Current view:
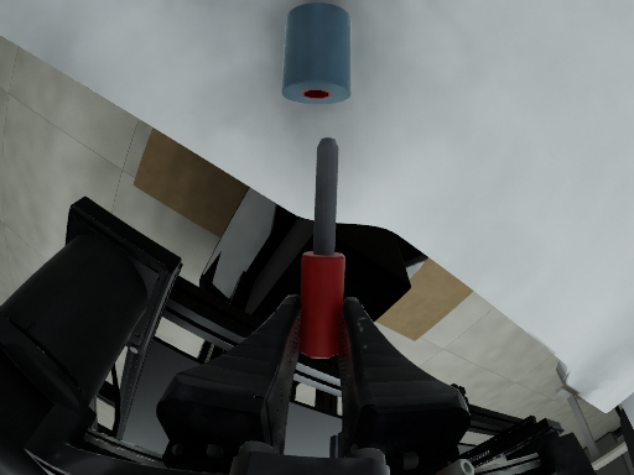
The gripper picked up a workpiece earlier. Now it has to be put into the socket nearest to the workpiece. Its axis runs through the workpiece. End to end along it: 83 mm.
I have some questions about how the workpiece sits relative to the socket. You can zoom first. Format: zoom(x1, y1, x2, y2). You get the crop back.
zoom(240, 50, 420, 230)
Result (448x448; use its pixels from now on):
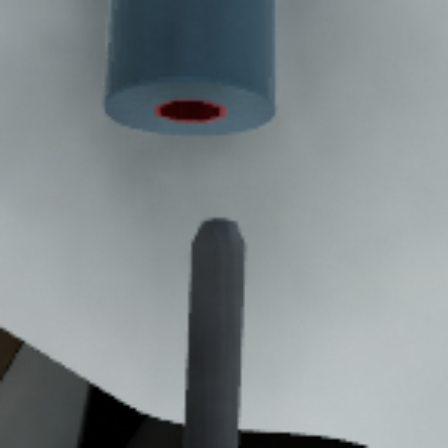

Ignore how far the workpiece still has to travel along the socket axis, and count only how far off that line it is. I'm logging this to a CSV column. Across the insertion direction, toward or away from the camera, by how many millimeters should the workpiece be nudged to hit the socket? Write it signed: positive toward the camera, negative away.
6.1

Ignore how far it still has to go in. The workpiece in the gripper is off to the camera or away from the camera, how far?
Away from the camera, 6.1 mm.

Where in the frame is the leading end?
[219, 221]

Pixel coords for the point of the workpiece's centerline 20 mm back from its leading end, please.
[214, 352]

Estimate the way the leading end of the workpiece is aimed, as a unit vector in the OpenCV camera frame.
[0.04, -1.00, -0.09]

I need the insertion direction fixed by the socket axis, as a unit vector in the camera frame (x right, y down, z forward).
[0.03, -0.99, -0.13]

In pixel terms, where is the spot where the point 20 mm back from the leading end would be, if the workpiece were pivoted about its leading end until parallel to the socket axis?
[216, 352]
